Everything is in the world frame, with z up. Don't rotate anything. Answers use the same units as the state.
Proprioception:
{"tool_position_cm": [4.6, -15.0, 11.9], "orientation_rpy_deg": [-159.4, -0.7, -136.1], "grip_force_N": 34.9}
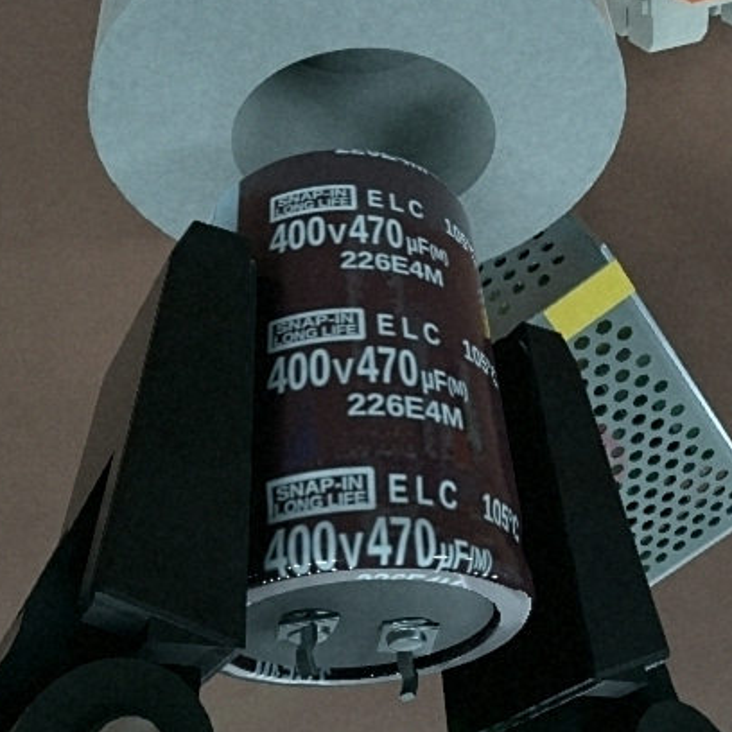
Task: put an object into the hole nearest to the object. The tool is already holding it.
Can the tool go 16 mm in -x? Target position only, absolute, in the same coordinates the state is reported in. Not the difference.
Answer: [3.0, -15.0, 11.9]
